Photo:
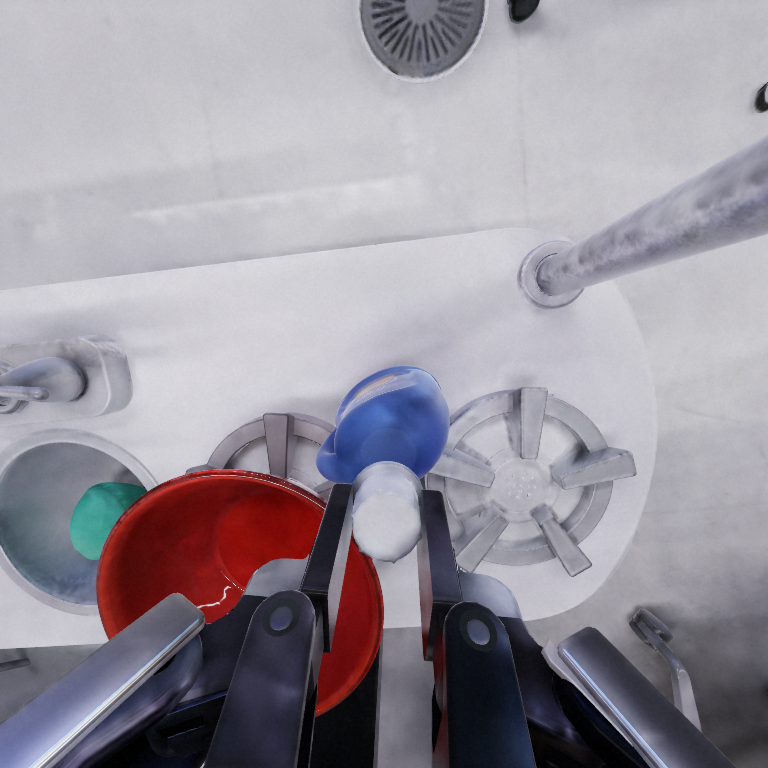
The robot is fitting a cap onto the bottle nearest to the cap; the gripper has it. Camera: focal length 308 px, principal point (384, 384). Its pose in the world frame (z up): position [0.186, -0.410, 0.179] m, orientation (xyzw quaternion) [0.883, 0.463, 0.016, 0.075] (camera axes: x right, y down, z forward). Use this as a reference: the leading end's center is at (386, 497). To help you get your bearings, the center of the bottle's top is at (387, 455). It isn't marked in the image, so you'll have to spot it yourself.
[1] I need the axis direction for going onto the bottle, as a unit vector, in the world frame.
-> [0.00, 0.00, -1.00]
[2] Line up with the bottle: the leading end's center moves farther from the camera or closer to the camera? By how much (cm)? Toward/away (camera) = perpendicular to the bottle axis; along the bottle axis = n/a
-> 0.87 cm closer
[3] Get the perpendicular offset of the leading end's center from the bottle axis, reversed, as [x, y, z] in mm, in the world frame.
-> [-7.4, 4.7, 0.0]
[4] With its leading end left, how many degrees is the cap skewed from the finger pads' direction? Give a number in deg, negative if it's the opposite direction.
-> 1
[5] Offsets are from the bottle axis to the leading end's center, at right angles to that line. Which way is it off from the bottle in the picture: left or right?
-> Right
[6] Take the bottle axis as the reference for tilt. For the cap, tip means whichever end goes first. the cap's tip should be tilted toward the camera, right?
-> yes
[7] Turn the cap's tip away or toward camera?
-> toward
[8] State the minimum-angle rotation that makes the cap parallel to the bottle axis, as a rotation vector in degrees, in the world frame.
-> [7, 7, 0]
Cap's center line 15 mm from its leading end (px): (386, 514)
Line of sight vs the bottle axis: 22°
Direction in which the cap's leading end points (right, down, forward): [0.01, 0.03, 1.00]
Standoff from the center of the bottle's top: 1.78 cm
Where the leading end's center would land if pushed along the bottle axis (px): (388, 475)
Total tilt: 10°
